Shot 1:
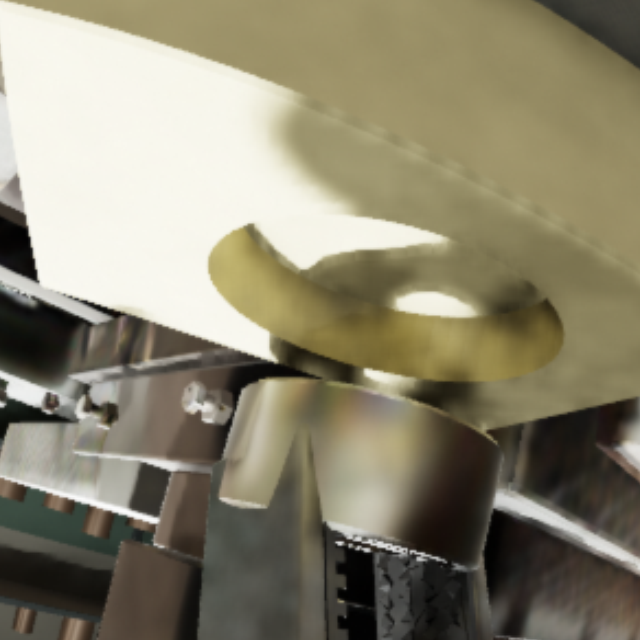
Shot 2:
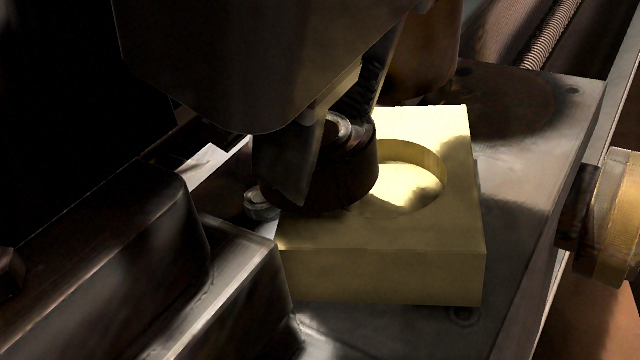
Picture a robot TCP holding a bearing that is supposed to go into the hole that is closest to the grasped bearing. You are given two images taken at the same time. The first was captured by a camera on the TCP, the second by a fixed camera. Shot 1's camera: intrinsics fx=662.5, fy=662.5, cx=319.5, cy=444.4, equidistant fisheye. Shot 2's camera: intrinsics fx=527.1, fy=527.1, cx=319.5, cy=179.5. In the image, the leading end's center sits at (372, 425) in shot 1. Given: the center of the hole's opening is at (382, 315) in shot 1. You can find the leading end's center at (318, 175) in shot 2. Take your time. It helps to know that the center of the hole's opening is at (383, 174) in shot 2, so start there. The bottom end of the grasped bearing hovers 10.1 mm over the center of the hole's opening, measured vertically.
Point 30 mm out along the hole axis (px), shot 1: (335, 511)
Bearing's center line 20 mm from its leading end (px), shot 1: (345, 529)
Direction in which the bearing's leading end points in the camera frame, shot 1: [0.25, -0.95, 0.18]
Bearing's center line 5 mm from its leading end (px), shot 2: (317, 165)
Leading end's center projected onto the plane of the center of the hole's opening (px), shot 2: (321, 193)
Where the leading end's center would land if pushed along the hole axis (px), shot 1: (384, 375)

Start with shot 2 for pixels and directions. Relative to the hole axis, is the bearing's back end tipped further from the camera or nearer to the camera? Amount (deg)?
Further, 1°

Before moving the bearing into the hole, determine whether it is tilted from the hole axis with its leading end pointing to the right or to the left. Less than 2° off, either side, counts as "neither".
neither

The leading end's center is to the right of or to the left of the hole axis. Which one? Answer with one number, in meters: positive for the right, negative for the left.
-0.0272

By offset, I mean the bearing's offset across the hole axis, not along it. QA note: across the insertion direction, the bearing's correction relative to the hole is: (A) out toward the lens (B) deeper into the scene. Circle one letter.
B

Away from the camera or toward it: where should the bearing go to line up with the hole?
Away from it

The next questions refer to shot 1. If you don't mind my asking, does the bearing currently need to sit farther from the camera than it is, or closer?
closer
